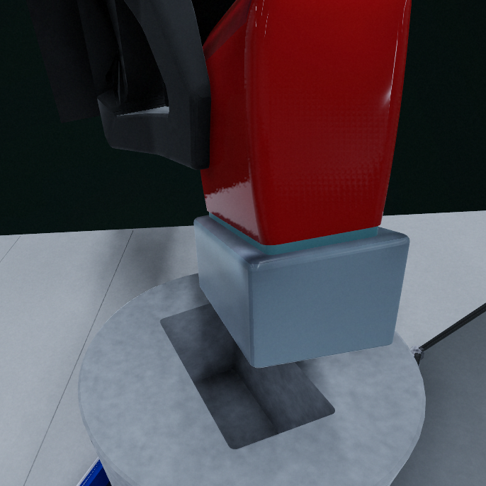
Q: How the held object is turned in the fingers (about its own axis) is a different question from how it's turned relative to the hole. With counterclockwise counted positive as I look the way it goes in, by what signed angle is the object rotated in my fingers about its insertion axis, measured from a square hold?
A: 3°
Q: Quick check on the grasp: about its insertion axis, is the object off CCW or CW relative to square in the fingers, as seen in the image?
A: CCW
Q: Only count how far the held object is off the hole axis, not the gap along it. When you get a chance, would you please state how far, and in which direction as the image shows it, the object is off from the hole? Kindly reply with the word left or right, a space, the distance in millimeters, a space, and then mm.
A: right 7.8 mm
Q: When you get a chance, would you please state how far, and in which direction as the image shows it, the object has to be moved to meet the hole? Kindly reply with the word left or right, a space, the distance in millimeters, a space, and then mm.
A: left 7.8 mm
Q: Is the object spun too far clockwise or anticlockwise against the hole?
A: clockwise
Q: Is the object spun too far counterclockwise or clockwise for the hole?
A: Clockwise
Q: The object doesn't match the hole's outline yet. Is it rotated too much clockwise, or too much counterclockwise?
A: It's rotated too much clockwise.
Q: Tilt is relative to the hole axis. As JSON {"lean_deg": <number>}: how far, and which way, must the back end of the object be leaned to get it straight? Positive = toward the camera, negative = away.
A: {"lean_deg": 16}
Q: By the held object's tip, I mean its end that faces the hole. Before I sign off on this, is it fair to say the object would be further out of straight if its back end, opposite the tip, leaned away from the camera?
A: Yes
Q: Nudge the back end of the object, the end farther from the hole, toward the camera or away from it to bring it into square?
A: Toward the camera
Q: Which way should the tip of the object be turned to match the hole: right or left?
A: Left
